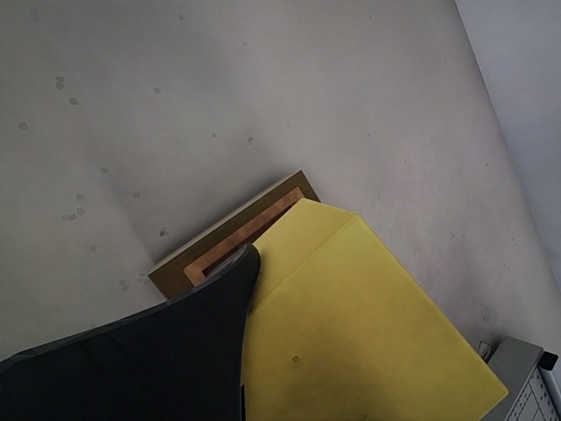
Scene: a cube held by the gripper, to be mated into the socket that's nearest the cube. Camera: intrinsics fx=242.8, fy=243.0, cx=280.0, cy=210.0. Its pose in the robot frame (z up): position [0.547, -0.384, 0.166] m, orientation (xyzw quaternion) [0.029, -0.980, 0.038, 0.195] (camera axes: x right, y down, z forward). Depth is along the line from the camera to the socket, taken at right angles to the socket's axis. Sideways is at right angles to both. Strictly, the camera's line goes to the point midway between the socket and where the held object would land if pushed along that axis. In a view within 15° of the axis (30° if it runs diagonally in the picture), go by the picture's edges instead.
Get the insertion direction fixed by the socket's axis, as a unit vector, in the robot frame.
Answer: [0.00, 0.00, -1.00]
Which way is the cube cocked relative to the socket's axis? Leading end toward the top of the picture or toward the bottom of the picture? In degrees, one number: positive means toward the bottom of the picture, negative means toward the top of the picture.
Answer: -17
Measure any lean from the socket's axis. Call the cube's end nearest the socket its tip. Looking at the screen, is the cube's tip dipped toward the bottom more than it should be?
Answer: No
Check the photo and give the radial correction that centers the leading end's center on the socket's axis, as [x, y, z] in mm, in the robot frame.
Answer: [-1.0, -0.6, 0.0]
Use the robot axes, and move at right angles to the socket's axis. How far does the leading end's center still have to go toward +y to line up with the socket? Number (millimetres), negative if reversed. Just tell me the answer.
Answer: -0.6
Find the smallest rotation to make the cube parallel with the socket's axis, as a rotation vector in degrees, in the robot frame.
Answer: [11, -16, 0]
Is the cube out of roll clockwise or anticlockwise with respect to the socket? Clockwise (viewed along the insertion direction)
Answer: anticlockwise
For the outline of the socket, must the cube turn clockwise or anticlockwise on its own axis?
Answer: clockwise
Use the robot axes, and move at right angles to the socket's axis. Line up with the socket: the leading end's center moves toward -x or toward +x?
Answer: -x
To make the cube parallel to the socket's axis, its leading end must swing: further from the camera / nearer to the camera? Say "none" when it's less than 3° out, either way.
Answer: nearer
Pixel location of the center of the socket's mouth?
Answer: (284, 279)
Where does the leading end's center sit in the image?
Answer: (297, 289)
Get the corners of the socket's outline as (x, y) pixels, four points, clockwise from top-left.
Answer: (200, 271), (295, 200), (349, 286), (271, 366)
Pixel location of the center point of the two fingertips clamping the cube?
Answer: (300, 323)
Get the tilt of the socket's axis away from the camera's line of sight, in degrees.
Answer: 26
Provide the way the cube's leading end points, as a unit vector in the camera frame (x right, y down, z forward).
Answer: [-0.10, -0.11, 0.99]
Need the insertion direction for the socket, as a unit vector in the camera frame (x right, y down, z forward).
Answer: [-0.38, 0.06, 0.92]
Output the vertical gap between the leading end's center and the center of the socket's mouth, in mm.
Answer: 17.8
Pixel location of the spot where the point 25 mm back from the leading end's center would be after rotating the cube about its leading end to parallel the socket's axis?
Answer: (328, 305)
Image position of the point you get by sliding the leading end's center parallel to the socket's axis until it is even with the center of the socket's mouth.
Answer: (282, 281)
